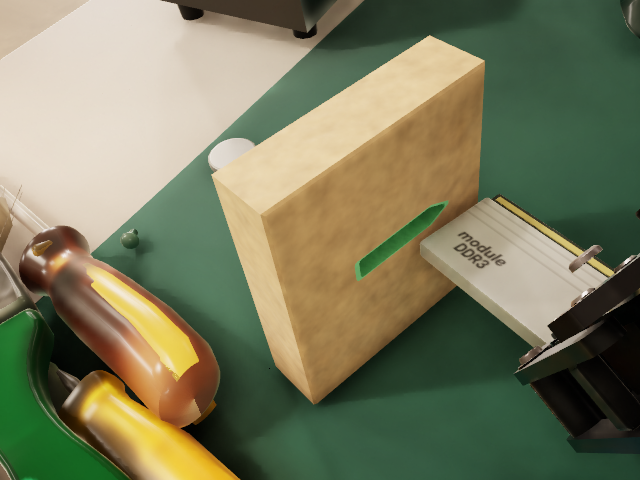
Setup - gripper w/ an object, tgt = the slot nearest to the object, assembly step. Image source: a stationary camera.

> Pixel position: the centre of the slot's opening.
(403, 236)
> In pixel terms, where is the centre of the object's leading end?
(460, 221)
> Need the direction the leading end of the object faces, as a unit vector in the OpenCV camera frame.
[-0.58, -0.53, 0.62]
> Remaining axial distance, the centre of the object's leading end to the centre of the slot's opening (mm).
2.4 mm
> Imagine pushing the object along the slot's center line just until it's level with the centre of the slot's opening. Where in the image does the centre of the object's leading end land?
(453, 216)
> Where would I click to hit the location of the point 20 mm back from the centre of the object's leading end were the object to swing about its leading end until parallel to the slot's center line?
(517, 257)
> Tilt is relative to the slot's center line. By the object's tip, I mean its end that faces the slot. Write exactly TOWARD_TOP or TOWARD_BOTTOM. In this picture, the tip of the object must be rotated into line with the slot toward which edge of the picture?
TOWARD_BOTTOM
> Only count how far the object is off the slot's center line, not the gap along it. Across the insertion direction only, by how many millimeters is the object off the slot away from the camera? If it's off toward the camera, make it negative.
+17.3 mm
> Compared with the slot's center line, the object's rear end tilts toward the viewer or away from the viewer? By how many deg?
4 deg toward
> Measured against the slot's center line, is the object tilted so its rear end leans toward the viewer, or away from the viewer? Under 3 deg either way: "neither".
toward
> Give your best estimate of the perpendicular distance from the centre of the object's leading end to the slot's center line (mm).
21.1
